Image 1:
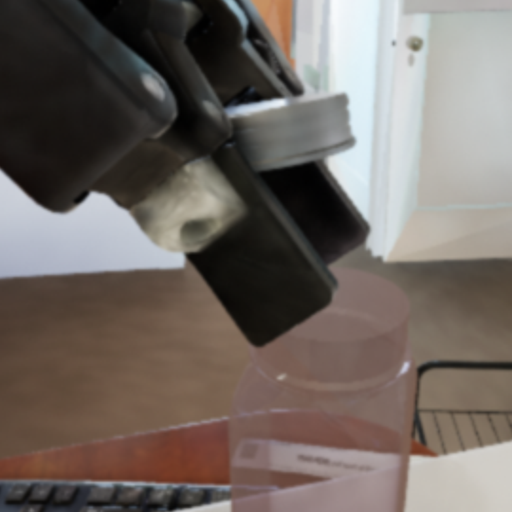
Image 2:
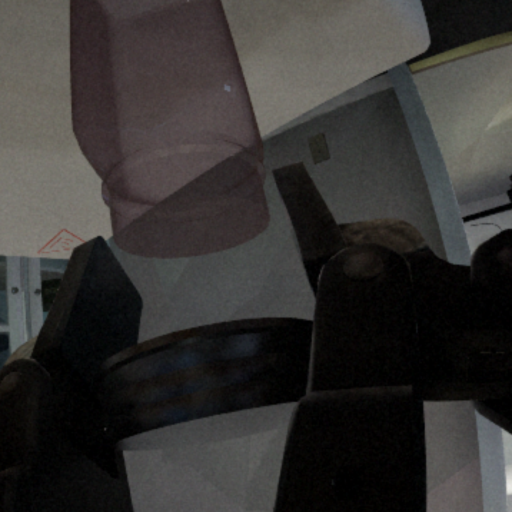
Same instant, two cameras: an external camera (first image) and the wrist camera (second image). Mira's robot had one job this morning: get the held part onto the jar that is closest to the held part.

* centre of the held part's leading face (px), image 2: [213, 364]
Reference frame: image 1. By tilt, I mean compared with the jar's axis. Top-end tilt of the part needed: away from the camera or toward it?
The top end needs tilting 7.5° toward the camera.
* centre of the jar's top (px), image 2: [192, 231]
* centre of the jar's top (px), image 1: [330, 299]
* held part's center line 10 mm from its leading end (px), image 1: [256, 114]
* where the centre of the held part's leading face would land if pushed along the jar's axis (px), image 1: [266, 280]
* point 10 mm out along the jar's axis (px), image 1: [330, 261]
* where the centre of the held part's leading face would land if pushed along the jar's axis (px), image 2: [190, 197]
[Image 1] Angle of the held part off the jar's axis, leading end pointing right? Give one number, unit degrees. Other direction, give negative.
7.6
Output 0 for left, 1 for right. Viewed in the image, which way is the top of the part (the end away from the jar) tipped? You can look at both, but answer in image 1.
0
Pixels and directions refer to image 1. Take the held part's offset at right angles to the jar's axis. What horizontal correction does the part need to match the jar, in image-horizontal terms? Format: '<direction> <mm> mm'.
right 15.8 mm
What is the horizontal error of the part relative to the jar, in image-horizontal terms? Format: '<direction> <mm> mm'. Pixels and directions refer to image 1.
left 15.8 mm
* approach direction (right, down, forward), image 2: [-0.14, -0.99, 0.09]
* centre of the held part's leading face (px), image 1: [262, 157]
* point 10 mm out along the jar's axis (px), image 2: [198, 272]
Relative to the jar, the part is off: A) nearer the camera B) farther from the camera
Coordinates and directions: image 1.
B
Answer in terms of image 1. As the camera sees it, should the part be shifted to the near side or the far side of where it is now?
the near side
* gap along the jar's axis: 32.8 mm
